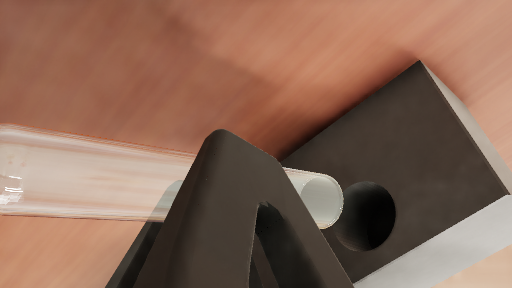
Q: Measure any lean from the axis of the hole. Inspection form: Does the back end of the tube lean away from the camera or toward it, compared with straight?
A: The back end leans 2.3° toward the camera.
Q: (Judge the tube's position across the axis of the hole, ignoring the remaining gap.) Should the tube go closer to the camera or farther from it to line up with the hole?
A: Closer
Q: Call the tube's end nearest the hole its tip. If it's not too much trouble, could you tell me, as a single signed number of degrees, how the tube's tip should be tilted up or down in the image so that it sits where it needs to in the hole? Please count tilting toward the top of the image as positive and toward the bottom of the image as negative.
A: -8.8°
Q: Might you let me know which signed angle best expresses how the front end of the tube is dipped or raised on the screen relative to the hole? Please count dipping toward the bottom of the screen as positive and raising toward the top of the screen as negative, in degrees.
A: -8.8°
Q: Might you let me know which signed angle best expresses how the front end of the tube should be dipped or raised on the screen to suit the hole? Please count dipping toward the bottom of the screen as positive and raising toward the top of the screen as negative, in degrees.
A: +8.8°
